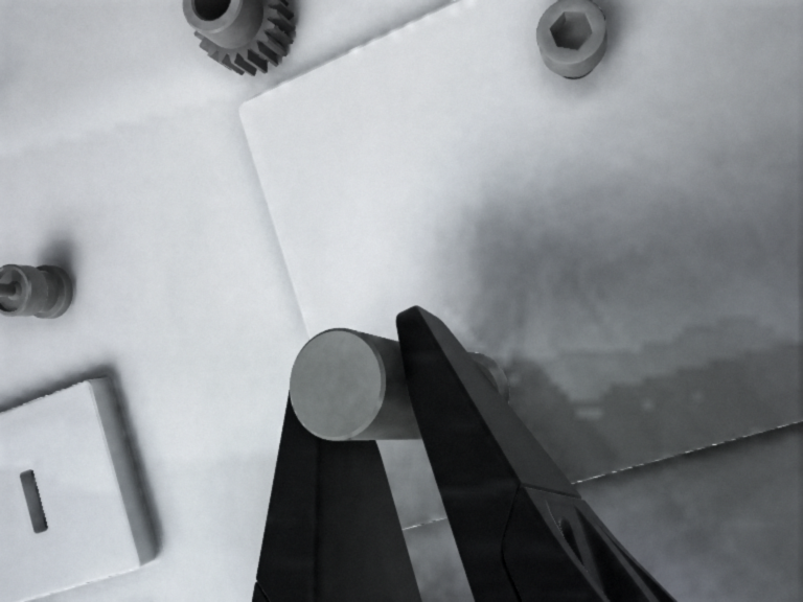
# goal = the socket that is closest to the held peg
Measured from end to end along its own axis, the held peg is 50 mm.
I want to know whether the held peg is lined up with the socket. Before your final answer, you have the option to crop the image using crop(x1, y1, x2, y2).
crop(310, 300, 560, 550)
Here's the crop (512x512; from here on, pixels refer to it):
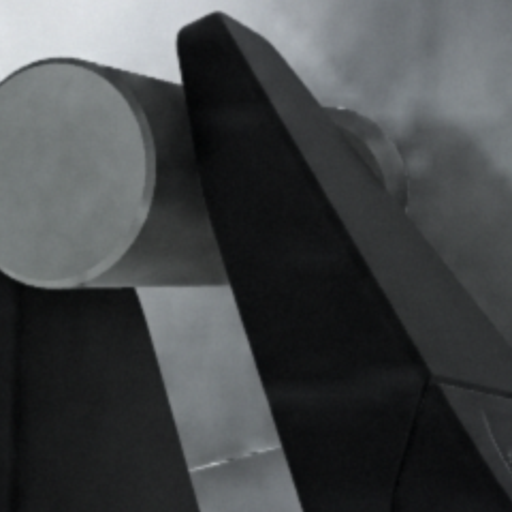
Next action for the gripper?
Swing the held peg's back end 10° to the right and 8° toward the bottom of the picture, pivoting on its leading end. Shift the held peg 1 mm toward the top of the picture. Then push it straight in.
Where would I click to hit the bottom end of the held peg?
[311, 201]
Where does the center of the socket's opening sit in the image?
[327, 188]
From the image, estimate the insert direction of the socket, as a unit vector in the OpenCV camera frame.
[0.29, 0.02, 0.96]
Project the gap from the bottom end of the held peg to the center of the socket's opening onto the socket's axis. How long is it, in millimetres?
Can't tell exactly from nearly end-on: probably 0 to 13 mm. A side view would settle it.
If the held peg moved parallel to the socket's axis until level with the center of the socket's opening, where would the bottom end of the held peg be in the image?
[325, 194]
